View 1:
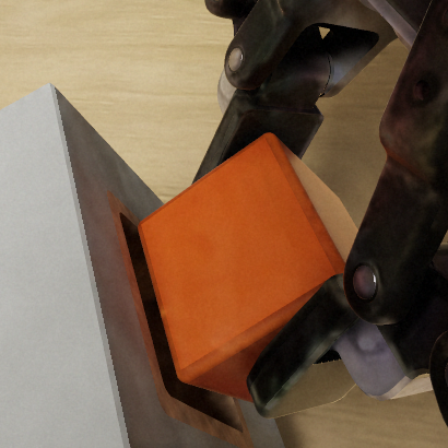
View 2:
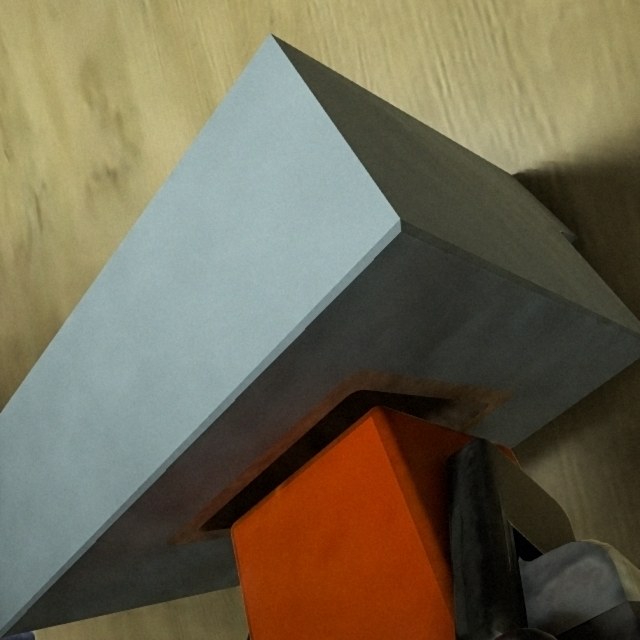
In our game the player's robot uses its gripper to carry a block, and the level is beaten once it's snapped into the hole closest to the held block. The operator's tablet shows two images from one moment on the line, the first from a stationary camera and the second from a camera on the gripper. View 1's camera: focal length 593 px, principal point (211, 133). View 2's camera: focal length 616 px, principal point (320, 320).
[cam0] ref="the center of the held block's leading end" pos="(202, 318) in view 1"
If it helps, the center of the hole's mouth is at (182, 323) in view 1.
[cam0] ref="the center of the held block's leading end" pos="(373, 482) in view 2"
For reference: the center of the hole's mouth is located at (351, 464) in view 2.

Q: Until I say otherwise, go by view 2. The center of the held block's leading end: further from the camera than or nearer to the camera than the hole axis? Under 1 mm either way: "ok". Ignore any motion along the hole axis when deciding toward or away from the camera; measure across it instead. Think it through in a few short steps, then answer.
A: View 2: leading end at (373, 482), hole at (351, 464)
View 1: leading end at (202, 318), hole at (182, 323)
Let g be the gap along the axis, d the offset away from view 2's camera, and s the offset to the right in view 2
s ≈ 2.2 mm
In view 2 it looks 4.6 mm out along the axis: 0.95 g + 0.31 d = 4.6
In view 1 it looks 1.0 mm across the axis (down is positive): 0.87 d - 0.49 s = 1.0
Solving: g = 4.1 mm, d = 2.4 mm
=> Further
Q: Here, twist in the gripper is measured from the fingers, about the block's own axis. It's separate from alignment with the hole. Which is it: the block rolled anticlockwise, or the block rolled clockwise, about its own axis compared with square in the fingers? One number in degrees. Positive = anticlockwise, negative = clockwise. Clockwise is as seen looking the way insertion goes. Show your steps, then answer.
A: Across its leading end, its midline runs from (306, 532) to (451, 423)
Square in the fingers, that would run from (305, 532) to (452, 423)
So it's rolled about 1° anticlockwise
=> 1
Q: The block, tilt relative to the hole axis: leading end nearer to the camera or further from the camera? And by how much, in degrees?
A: 9° further
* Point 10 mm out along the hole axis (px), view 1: (220, 304)
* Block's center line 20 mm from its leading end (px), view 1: (272, 274)
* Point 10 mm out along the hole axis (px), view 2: (375, 514)
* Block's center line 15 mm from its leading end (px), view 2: (402, 560)
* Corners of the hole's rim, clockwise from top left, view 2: (193, 532), (355, 388), (492, 403), (349, 513)
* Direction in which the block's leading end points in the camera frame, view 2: [-0.27, -0.72, 0.65]
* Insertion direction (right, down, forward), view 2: [-0.40, -0.76, 0.52]
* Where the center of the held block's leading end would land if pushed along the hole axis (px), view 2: (364, 462)
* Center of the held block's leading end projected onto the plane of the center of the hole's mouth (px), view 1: (187, 326)
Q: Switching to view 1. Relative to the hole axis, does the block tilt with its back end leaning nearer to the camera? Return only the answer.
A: Yes
